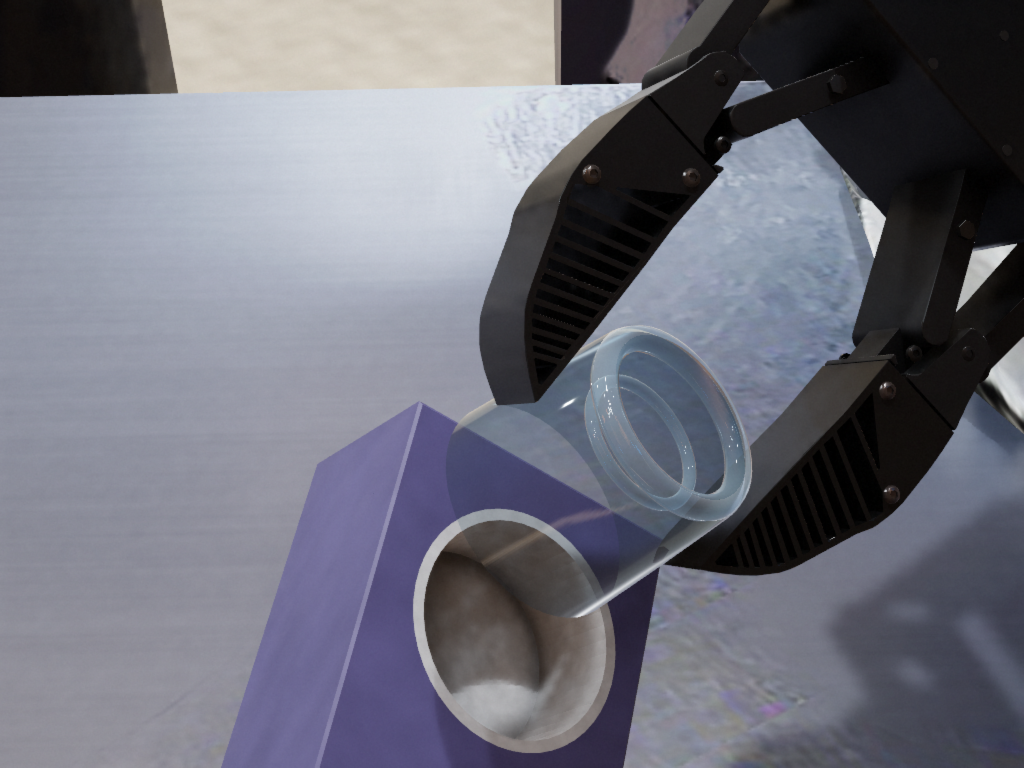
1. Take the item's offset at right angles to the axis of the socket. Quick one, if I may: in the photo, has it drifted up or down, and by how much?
Up, 22.3 mm

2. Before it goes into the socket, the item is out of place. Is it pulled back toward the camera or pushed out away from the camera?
Pulled back

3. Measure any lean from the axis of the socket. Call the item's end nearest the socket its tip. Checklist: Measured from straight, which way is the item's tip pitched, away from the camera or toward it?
The tip is pitched 10.9° toward the camera.

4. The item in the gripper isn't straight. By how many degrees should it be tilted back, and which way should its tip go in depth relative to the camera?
10.9°, tip away from the camera

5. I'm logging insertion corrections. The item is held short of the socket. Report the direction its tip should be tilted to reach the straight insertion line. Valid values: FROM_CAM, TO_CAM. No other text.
FROM_CAM

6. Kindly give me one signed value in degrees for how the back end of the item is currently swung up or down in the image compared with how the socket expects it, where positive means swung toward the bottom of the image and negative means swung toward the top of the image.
-5.8°

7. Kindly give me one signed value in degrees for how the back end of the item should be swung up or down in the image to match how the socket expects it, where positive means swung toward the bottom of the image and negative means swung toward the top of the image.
+5.8°

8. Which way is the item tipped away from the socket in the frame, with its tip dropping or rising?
dropping
